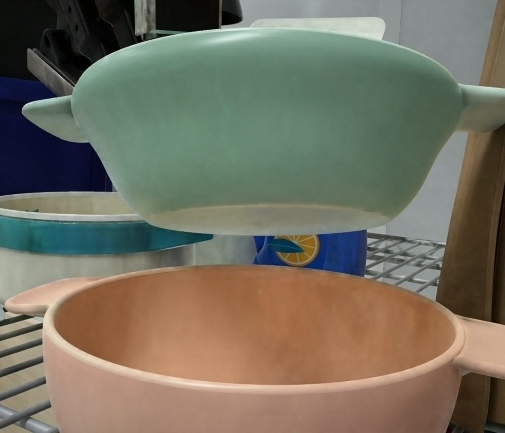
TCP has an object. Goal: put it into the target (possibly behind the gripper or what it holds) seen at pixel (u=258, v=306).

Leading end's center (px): (269, 223)
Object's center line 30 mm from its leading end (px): (269, 132)
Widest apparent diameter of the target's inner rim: 402 px
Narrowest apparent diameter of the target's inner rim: 119 px
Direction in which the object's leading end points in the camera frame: [0.00, 0.99, -0.14]
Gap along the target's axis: 23.3 mm
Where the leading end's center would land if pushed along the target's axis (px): (265, 294)
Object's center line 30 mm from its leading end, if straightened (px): (273, 128)
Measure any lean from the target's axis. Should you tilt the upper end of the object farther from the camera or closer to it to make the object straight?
closer
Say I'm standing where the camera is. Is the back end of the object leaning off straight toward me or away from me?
Away
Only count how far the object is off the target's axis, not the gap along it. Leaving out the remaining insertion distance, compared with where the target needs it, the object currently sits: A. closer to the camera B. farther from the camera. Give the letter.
B
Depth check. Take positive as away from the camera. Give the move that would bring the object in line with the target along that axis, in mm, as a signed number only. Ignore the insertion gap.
-13.4
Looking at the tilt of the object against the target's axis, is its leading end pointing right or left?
Right
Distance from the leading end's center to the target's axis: 13.6 mm
